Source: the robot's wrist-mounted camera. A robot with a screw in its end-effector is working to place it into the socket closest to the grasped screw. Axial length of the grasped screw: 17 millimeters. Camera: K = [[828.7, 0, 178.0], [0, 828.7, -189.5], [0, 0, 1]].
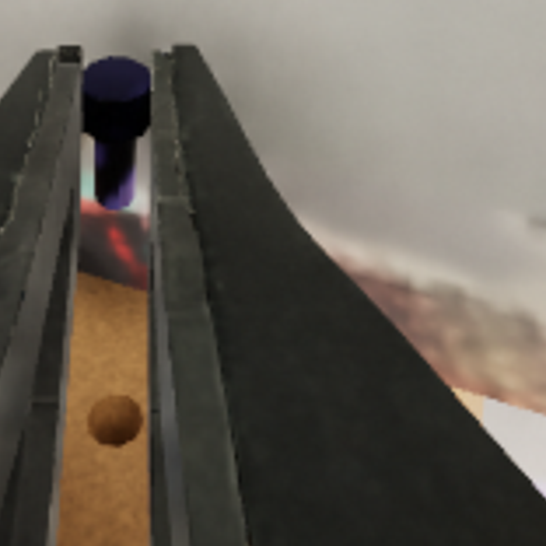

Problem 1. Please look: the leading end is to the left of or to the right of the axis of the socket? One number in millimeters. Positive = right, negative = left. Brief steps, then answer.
Leading end at (115, 198), socket at (115, 419)
Gap along the axis ≈ 28.4 mm
Pushed straight in, it lands at (115, 392)
Its miss has a component of 0.8 px right
Scale that way ≈ 8.02 px/mm
Offset = 0.8 / 8.02 = 0.1 mm
So: 0.1
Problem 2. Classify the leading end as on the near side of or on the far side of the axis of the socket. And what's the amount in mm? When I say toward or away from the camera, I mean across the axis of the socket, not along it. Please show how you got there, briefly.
Leading end at (115, 198), socket at (115, 419)
Gap along the axis ≈ 28.4 mm
Pushed straight in, it lands at (115, 392)
Its miss has a component of 27.2 px to the far side
Scale that way ≈ 7.35 px/mm
Offset = 27.2 / 7.35 = 3.7 mm
So: Far side, 3.7 mm
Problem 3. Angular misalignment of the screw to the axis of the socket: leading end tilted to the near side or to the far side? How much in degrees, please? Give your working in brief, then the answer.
Leading end at (115, 198)
10 mm back along its center line: (115, 128)
If it were straight, that would be at (114, 123)
The difference has a component of 4.2 px to the near side
At about 5.08 px/mm, that's 4.2 / 5.08 = 0.8 mm
Its back end leans asin(0.8 / 10) = 5° that way, so its leading end points to the far side
So: Far side, 5°
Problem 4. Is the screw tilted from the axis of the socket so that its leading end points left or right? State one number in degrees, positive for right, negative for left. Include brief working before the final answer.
Leading end at (115, 198)
10 mm back along its center line: (115, 128)
If it were straight, that would be at (114, 123)
The difference has a component of 0.5 px right
At about 8.6 px/mm, that's 0.5 / 8.6 = 0.1 mm
Its back end leans asin(0.1 / 10) = 1° that way, so its leading end points left
So: -1
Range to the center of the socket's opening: 12.7 cm
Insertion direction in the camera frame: [-0.01, 0.97, 0.22]
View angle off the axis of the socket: 41°
